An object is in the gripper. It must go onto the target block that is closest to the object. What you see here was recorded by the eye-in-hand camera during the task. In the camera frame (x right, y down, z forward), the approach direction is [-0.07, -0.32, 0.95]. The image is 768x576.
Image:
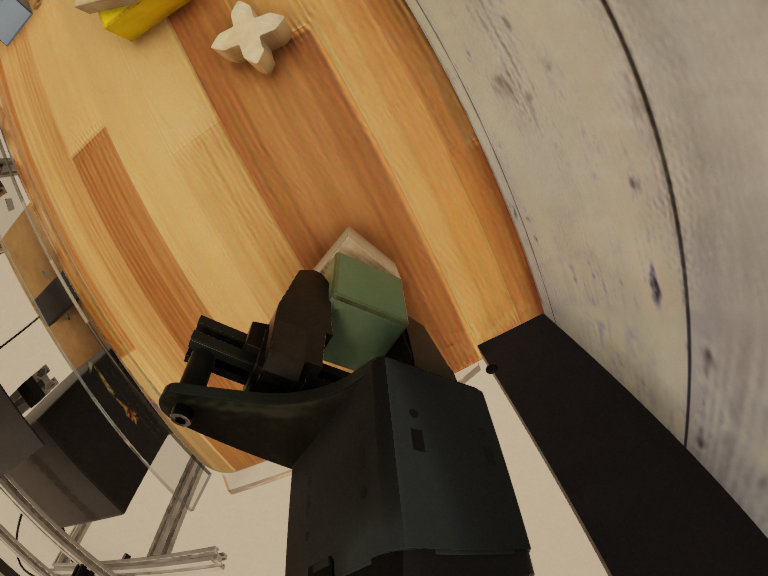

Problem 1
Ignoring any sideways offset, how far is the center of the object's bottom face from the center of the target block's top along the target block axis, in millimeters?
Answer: 8.5 mm
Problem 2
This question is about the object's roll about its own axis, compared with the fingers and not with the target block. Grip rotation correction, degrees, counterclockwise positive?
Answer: -2°
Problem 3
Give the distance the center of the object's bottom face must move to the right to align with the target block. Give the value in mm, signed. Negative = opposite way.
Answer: -0.1
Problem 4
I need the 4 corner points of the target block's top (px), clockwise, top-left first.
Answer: (347, 236), (402, 280), (359, 329), (304, 288)
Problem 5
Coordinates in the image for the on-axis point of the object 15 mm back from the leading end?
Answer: (353, 315)
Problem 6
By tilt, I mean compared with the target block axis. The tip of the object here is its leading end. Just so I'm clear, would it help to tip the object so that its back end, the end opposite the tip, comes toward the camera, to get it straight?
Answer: Yes
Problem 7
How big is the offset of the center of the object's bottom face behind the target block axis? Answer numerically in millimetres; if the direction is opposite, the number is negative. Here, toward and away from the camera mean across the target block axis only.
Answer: 0.4
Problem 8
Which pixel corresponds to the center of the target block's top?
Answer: (353, 284)
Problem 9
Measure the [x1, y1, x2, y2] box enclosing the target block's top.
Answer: [304, 236, 402, 329]
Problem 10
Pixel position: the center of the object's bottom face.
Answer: (353, 292)
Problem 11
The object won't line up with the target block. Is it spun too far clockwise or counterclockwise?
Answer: It's spun 13° too far counterclockwise.
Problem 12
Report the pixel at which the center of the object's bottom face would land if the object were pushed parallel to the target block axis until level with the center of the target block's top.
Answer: (353, 285)
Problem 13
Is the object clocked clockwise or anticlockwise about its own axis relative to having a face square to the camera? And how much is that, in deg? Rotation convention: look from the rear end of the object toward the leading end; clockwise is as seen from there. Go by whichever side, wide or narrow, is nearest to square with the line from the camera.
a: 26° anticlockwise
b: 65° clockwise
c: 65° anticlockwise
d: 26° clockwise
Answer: d
